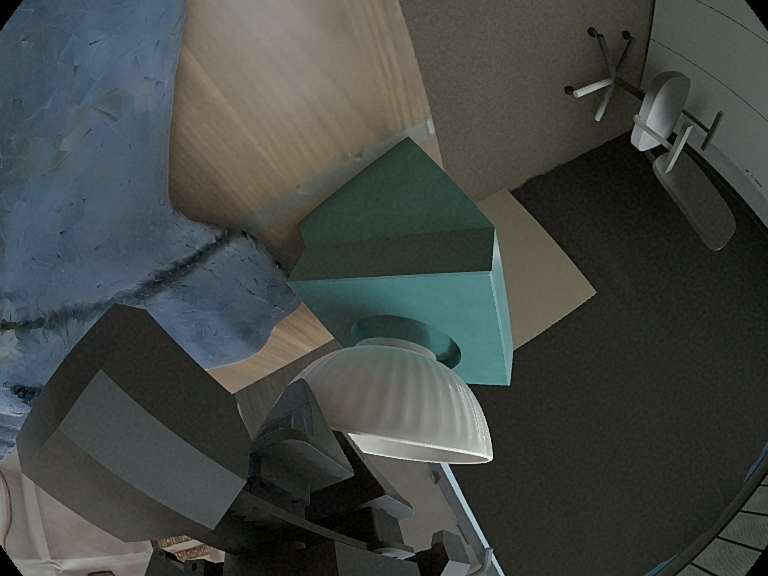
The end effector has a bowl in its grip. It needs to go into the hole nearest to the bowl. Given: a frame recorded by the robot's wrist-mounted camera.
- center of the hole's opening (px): (405, 348)
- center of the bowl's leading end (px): (395, 355)
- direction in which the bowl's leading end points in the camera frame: [0.18, -0.82, 0.54]
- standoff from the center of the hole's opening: 8.2 mm
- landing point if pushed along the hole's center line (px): (398, 345)
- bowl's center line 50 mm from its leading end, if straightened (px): (374, 423)
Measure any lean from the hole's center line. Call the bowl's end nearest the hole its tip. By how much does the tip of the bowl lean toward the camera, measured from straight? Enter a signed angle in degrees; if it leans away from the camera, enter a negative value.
3°
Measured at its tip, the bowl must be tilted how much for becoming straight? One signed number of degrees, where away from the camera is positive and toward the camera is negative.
+3°
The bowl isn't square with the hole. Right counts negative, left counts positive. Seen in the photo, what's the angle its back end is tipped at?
-6°
